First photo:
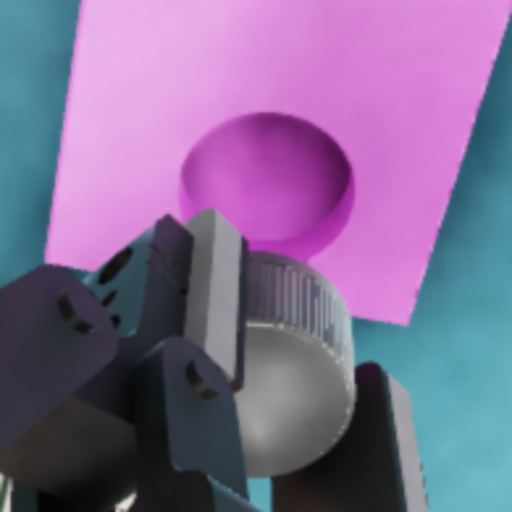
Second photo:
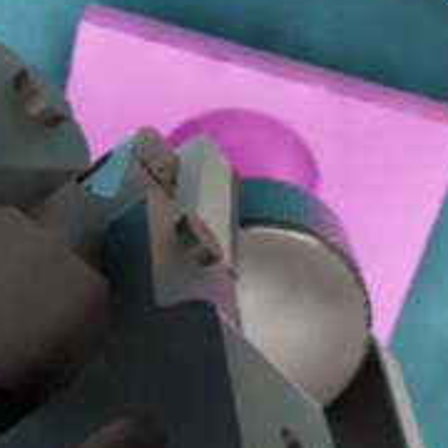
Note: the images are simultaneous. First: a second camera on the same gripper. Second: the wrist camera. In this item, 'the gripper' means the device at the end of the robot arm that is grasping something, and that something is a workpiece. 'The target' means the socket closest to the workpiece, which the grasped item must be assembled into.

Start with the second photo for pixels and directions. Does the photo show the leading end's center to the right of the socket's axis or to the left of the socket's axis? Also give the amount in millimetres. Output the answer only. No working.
Right, 3 mm
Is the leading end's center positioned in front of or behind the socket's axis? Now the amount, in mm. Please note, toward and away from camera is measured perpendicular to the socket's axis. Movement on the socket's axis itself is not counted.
In front, 3 mm
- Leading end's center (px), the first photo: (252, 332)
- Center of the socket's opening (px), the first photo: (266, 193)
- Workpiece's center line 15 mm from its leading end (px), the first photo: (249, 395)
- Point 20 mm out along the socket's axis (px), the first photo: (267, 251)
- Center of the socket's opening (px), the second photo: (234, 194)
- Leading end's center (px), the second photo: (251, 277)
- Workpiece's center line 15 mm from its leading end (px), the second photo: (256, 325)
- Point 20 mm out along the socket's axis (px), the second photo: (233, 239)
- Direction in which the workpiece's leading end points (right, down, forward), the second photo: [-0.07, -0.45, 0.89]
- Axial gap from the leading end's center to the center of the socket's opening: 39 mm
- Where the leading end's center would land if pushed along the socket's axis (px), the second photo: (249, 179)
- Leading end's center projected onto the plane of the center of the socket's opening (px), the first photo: (252, 207)
